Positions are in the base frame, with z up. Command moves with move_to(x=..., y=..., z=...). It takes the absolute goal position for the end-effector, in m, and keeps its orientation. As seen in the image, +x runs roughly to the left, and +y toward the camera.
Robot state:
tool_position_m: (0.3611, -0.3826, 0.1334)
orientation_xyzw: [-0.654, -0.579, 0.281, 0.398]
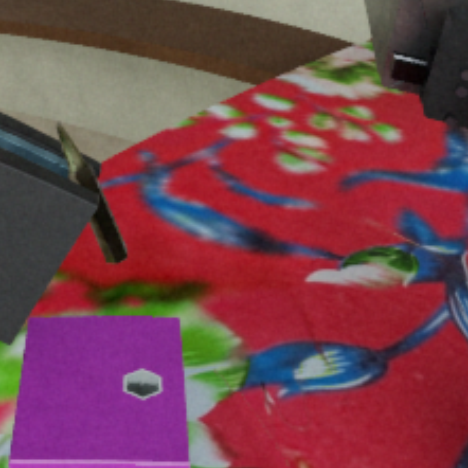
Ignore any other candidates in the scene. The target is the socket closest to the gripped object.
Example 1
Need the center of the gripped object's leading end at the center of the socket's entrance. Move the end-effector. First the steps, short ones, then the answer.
Now at (0.3611, -0.3826, 0.1334)
Move by (-0.0043, -0.0017, -0.0315)
x: 0.3611 - 0.0043 = 0.3568
y: -0.3826 - 0.0017 = -0.3843
z: 0.1334 - 0.0315 = 0.1019
So: move_to(x=0.3568, y=-0.3843, z=0.1019)
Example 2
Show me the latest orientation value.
[-0.654, -0.579, 0.281, 0.398]
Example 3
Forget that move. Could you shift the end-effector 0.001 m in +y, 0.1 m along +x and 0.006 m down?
move_to(x=0.4611, y=-0.3816, z=0.1274)
